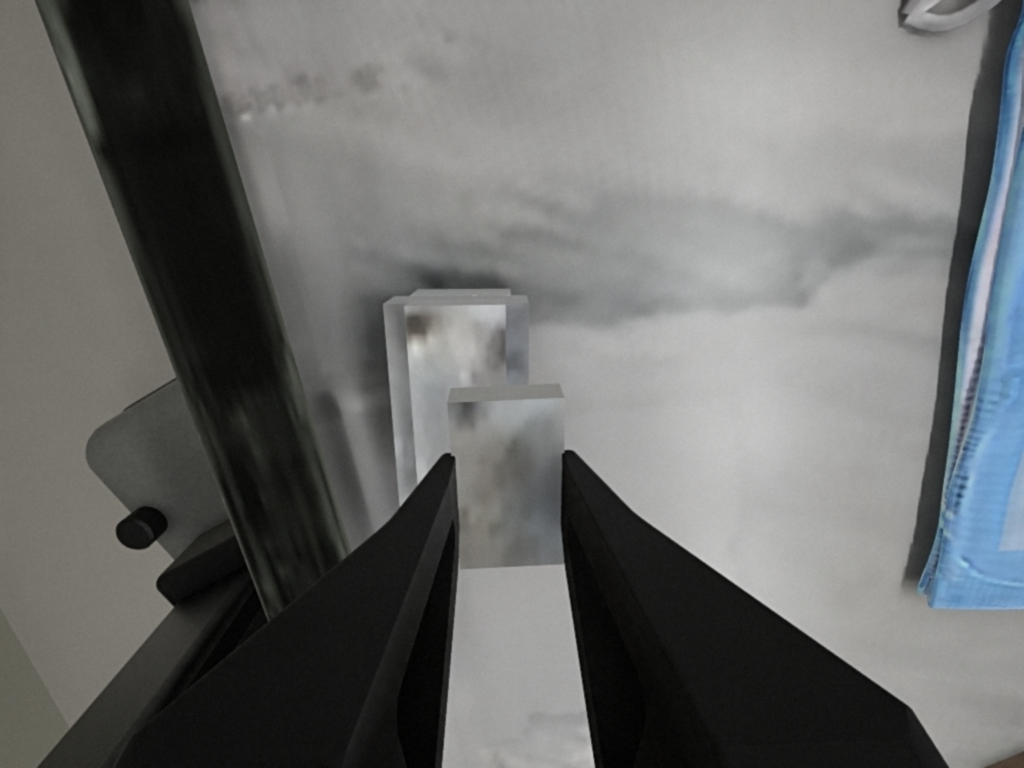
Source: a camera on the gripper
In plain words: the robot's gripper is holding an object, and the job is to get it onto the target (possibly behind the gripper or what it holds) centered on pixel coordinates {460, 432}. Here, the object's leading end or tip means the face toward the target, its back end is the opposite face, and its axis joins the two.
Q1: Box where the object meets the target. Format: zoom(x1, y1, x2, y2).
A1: zoom(230, 80, 750, 600)
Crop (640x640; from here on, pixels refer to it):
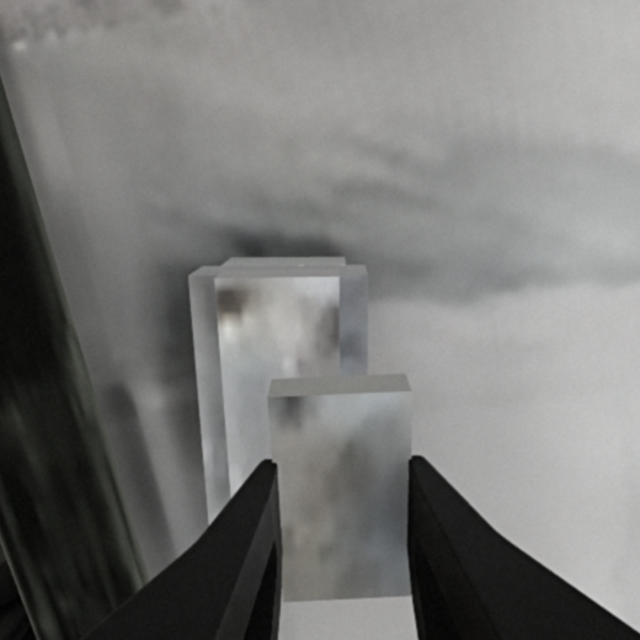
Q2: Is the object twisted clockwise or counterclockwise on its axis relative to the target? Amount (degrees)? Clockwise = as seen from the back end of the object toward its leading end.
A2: counterclockwise, 1.3°
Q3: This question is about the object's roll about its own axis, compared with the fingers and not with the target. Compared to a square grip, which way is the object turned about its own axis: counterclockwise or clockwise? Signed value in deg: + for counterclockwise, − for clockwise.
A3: +0.8
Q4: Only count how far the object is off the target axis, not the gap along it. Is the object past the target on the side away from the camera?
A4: No
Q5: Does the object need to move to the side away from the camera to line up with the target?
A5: Yes
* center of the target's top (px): (283, 434)
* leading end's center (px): (342, 478)
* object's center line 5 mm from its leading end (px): (343, 491)
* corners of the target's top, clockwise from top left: (213, 277), (340, 275), (343, 568), (235, 570)
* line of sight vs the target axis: 23.9°
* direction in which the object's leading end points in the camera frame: [-0.03, -0.33, 0.94]
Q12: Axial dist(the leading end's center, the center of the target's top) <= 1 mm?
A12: no
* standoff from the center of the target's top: 34.2 mm
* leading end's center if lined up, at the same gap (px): (270, 503)
